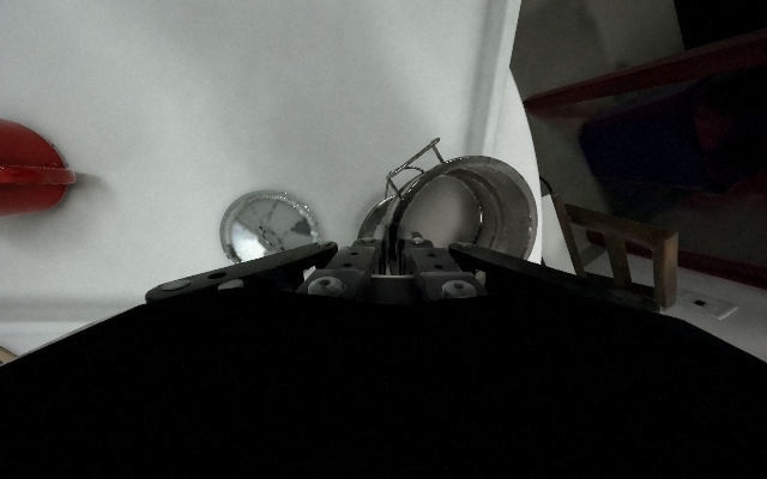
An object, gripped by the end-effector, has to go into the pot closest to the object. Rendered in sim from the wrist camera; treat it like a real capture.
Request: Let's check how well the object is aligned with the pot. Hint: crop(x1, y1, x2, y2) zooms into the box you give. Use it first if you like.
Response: crop(300, 90, 550, 340)
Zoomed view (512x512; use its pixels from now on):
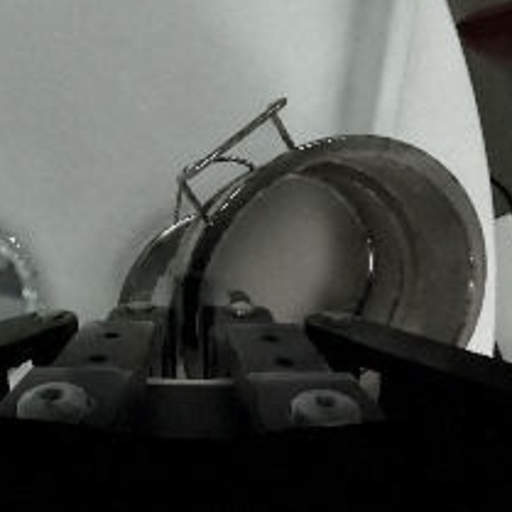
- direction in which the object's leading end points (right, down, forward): [-0.20, -0.30, 0.93]
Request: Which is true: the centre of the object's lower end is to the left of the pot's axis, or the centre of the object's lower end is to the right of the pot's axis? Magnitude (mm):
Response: 13 mm right
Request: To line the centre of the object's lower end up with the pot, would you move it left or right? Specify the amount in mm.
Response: 13 mm left
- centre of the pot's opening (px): (233, 325)
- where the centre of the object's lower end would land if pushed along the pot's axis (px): (267, 272)
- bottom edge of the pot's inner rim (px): (230, 424)
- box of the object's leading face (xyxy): [173, 168, 370, 371]
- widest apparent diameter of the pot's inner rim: 217 px
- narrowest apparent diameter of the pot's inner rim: 203 px
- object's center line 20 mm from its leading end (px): (299, 291)
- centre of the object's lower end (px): (275, 277)
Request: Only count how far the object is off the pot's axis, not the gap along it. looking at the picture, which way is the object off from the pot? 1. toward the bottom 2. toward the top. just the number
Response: 2
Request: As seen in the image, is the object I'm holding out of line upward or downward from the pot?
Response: upward
